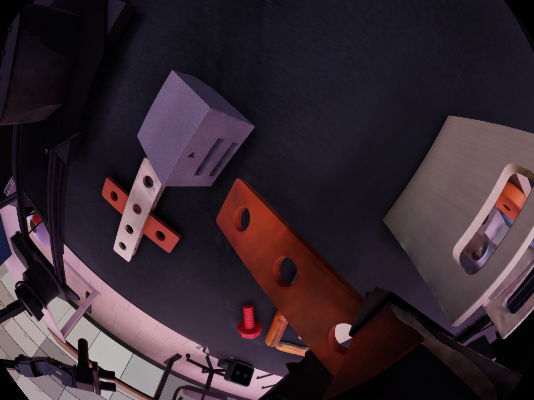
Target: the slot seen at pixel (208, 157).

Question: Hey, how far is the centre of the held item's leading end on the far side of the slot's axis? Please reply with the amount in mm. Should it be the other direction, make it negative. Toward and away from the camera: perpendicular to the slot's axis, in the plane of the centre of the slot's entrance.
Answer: -3.2
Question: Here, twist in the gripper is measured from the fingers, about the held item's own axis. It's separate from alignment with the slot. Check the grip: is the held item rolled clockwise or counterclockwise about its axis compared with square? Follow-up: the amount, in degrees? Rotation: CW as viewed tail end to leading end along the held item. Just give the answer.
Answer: 0.9° counterclockwise
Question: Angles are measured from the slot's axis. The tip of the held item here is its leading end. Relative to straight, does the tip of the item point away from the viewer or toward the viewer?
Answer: away
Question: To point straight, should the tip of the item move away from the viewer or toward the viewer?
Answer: toward
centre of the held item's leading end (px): (229, 200)
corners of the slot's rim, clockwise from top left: (218, 138), (224, 139), (200, 175), (193, 175)
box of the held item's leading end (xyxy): [215, 176, 243, 221]
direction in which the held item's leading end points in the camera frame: [-0.55, -0.55, 0.63]
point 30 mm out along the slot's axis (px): (234, 190)
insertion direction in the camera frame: [-0.62, -0.72, 0.30]
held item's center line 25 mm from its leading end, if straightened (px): (255, 234)
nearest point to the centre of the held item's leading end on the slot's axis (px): (238, 195)
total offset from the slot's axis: 6.7 mm
